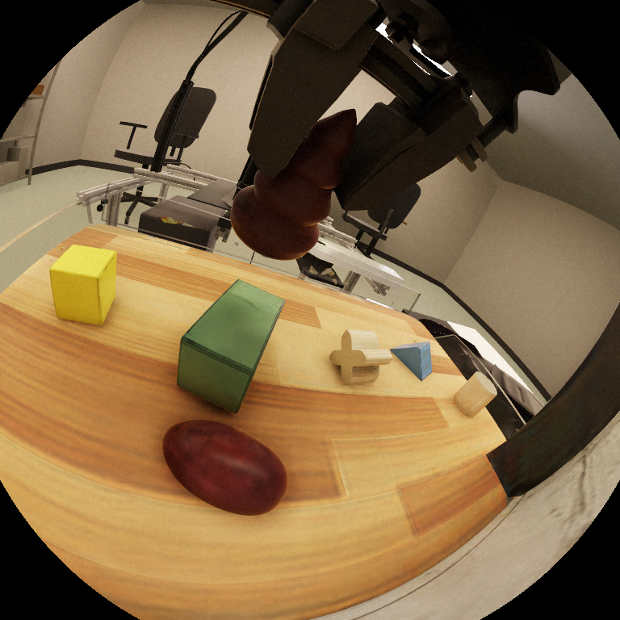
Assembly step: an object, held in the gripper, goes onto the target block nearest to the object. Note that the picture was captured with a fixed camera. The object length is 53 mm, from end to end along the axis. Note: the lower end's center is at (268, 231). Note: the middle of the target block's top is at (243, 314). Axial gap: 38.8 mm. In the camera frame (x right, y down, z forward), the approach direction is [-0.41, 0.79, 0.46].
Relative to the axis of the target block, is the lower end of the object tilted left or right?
left
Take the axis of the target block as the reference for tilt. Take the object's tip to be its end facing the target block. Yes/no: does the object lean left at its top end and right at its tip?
no
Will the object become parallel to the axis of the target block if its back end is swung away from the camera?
yes
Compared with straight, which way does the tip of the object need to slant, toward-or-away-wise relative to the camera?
Toward the camera
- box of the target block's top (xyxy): [179, 277, 286, 374]
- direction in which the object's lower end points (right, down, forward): [-0.52, 0.48, 0.71]
